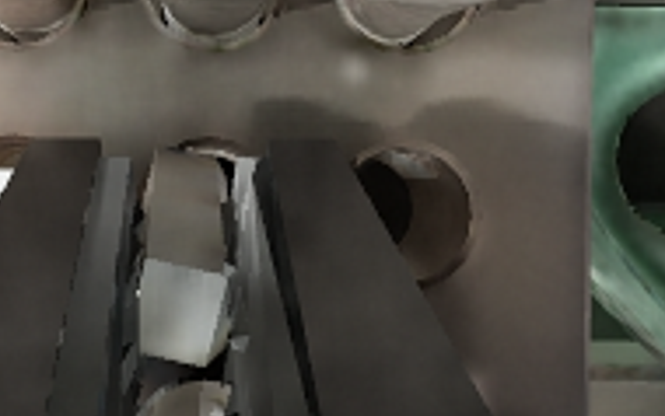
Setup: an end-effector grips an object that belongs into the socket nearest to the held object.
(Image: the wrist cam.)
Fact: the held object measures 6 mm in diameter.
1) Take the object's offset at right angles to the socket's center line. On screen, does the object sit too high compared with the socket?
Yes
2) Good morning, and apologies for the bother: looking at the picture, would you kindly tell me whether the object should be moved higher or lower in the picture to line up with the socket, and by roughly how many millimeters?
Lower, by 2.3 mm
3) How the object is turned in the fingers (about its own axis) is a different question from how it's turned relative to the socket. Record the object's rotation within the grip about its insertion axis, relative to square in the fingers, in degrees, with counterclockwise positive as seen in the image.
-13.2°
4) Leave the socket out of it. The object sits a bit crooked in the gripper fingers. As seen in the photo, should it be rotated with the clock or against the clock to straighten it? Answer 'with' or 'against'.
against
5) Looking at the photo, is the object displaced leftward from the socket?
Yes
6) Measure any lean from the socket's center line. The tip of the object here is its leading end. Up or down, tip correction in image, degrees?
Down 17.2°
